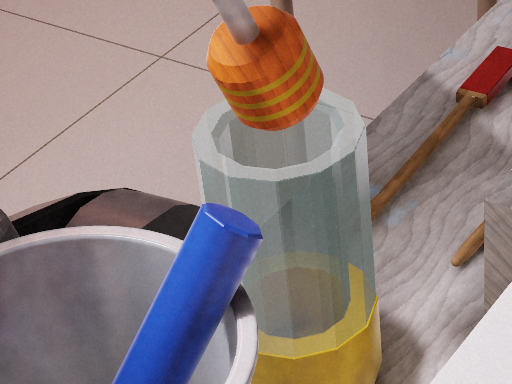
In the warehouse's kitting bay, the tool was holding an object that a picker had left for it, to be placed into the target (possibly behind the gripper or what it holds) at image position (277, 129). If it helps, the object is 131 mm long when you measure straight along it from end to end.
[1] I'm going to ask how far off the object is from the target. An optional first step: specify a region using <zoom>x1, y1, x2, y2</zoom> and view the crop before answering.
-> <zoom>130, 0, 390, 260</zoom>
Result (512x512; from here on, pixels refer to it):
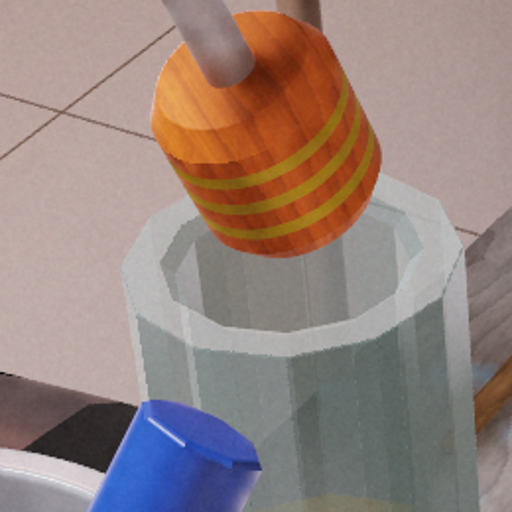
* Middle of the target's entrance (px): (290, 255)
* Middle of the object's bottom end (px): (301, 199)
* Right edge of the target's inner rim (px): (418, 242)
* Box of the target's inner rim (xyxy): [164, 186, 418, 330]
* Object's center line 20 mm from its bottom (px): (247, 99)
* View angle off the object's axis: 48°
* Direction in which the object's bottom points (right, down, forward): [0.37, 0.60, 0.70]
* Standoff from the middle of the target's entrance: 6.4 mm
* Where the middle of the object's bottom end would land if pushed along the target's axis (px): (305, 238)
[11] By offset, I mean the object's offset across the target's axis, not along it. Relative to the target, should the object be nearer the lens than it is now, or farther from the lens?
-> Nearer
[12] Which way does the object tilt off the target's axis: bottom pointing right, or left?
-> Right
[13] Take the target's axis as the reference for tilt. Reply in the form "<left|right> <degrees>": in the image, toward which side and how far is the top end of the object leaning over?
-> left 17
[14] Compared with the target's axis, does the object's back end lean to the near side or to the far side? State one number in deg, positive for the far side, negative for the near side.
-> -12
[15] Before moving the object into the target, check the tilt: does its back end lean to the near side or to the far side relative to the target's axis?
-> Near side
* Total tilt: 20°
